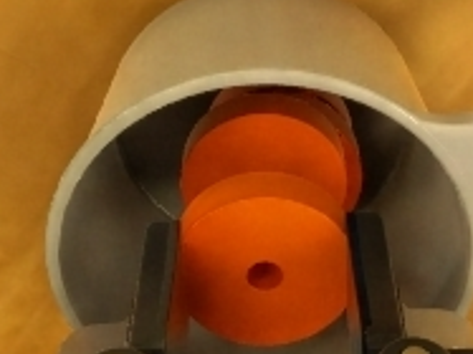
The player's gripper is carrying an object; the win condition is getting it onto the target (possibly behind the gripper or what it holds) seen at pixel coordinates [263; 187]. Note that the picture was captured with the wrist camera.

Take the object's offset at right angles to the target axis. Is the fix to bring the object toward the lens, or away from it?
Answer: Toward the lens, 1.9 mm.
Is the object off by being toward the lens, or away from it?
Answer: Away from the lens, 1.9 mm.
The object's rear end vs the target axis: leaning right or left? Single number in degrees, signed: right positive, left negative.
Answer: 0
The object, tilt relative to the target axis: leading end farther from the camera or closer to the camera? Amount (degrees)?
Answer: 0 deg
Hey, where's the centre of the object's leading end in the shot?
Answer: (264, 246)
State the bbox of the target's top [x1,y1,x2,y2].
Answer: [180, 115, 346, 253]
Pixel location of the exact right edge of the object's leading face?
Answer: (353, 244)
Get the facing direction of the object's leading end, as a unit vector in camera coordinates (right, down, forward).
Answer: [0.01, -0.56, 0.83]
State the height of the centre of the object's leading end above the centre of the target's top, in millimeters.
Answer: 19.1
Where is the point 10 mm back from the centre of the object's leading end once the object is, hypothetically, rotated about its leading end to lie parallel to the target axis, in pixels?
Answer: (264, 276)
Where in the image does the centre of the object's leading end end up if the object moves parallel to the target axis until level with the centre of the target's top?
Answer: (263, 194)
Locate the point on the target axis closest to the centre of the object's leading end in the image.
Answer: (264, 238)
